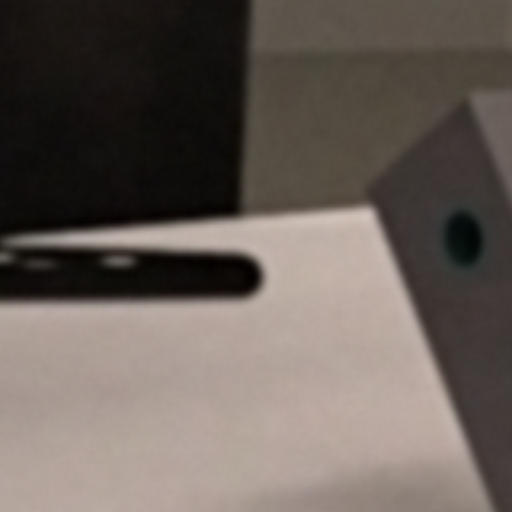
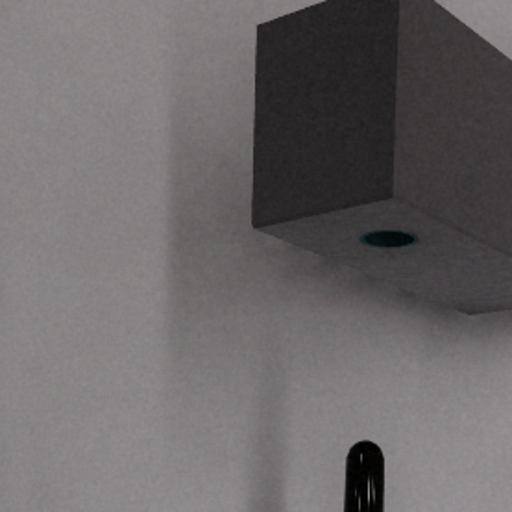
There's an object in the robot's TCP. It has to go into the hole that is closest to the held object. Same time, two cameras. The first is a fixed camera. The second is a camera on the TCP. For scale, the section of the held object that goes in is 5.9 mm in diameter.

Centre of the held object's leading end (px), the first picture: (259, 276)
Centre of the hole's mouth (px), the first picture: (462, 239)
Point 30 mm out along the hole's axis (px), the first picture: (256, 260)
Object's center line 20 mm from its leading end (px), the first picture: (103, 274)
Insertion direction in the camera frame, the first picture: [0.68, -0.12, 0.72]
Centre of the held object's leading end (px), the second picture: (365, 440)
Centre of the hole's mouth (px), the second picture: (389, 239)
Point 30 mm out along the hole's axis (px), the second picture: (381, 455)
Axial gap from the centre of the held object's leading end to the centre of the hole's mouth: 27.8 mm
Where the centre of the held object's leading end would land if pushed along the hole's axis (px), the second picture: (372, 243)
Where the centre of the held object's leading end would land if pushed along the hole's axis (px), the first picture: (449, 256)
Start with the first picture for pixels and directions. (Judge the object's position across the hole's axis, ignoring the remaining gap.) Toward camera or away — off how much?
2.8 mm away from the camera.
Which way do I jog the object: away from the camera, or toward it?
toward
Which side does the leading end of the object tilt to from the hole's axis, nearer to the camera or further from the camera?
Further
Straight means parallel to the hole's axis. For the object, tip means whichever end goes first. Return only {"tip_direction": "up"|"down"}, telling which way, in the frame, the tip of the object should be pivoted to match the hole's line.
{"tip_direction": "up"}
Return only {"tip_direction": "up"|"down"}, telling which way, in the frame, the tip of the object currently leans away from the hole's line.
{"tip_direction": "down"}
